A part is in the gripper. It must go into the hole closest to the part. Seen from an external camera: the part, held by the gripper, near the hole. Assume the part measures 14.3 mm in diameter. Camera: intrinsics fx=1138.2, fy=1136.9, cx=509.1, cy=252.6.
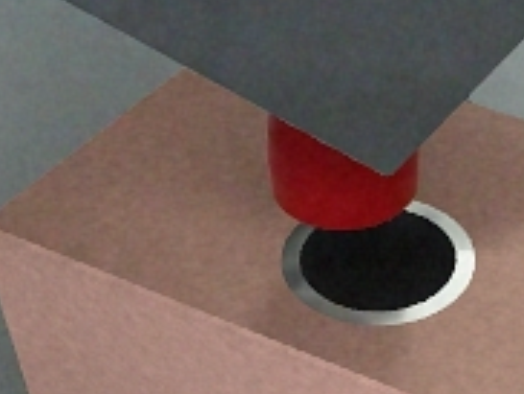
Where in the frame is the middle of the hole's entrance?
(378, 256)

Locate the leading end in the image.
(345, 182)

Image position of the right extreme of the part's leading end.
(419, 180)

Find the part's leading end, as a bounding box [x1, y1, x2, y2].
[270, 137, 419, 231]

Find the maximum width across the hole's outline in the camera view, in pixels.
157 px

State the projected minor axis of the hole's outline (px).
104 px

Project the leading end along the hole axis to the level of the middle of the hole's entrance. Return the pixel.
(347, 245)

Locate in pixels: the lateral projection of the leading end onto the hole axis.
(378, 194)

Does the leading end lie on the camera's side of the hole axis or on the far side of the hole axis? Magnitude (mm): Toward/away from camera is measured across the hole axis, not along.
far side, 2 mm

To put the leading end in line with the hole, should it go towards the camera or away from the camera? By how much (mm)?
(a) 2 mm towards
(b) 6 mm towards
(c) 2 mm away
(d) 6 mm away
a

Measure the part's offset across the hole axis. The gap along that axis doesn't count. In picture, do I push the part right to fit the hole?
Yes

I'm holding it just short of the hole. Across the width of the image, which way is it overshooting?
To the left.

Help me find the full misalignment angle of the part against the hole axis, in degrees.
1°
